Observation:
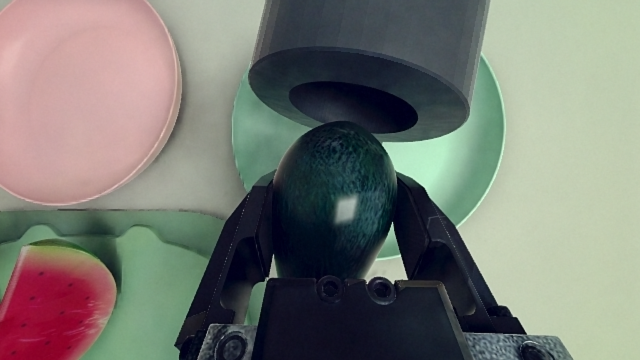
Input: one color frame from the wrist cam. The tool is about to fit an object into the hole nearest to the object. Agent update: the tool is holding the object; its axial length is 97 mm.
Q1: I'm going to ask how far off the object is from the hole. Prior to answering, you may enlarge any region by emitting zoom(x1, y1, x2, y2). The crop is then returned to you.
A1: zoom(190, 30, 520, 360)
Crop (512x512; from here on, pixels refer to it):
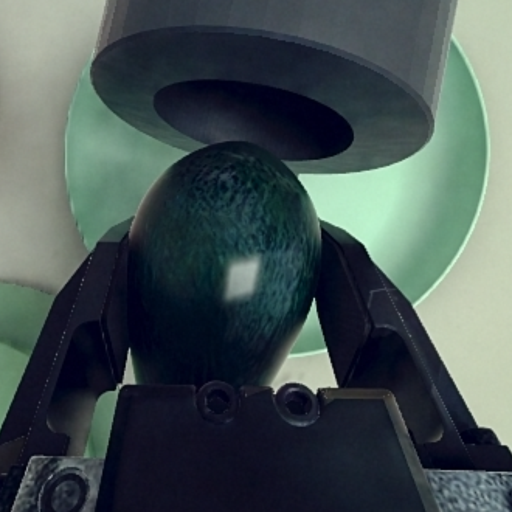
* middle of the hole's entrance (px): (249, 129)
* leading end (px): (245, 143)
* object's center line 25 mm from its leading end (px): (229, 222)
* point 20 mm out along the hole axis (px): (236, 194)
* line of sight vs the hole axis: 70.3°
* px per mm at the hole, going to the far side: 1.2
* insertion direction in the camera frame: [0.21, -0.98, 0.05]
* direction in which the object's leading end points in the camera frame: [0.21, -0.98, 0.05]
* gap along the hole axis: 3 mm
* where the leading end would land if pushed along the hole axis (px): (247, 134)
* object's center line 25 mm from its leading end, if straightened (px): (229, 222)
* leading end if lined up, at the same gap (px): (247, 138)

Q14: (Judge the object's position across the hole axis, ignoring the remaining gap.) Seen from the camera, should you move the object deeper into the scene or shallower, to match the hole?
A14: Shallower

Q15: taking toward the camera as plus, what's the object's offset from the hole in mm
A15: -5 mm

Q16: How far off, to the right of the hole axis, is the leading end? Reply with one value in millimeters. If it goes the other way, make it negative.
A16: 0
